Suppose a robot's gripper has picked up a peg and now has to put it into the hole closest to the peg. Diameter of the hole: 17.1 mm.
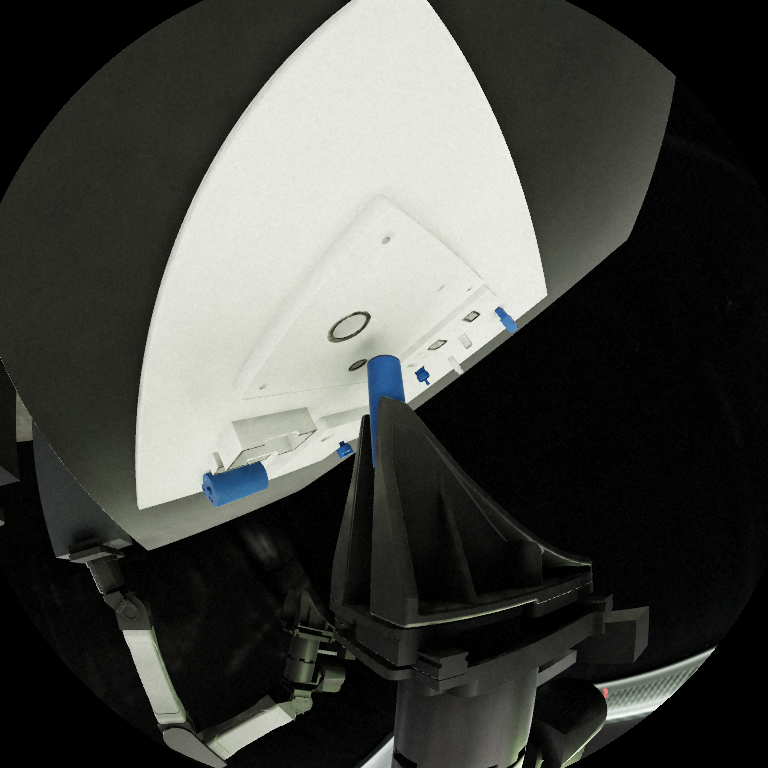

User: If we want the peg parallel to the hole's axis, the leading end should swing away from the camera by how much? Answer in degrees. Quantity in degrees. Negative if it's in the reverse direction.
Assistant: -19
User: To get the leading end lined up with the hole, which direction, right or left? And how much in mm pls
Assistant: Left, 4.4 mm
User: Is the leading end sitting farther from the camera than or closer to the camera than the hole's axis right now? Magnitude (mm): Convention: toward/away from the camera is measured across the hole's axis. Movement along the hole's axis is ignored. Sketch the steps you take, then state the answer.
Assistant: Leading end at (383, 363), hole at (349, 327)
Gap along the axis ≈ 20.2 mm
Pushed straight in, it lands at (362, 330)
Its miss has a component of 9.2 px farther from the camera
Scale that way ≈ 0.93 px/mm
Offset = 9.2 / 0.93 = 9.9 mm
So: Farther, 9.9 mm
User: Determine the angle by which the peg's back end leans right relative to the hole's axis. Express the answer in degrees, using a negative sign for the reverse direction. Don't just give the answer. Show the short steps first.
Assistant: Leading end at (383, 363)
10 mm back along its center line: (385, 382)
If it were straight, that would be at (394, 381)
The difference has a component of 8.3 px left
At about 2.22 px/mm, that's 8.3 / 2.22 = 3.7 mm
Its back end leans asin(3.7 / 10) = 22° that way, so its leading end points right
So: -22
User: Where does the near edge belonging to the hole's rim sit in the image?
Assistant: (344, 319)
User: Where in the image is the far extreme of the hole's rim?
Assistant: (354, 334)
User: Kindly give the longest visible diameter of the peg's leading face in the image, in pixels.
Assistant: 34 px
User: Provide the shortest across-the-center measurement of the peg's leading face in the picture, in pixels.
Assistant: 19 px
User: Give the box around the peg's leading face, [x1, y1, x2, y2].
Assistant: [366, 353, 400, 372]
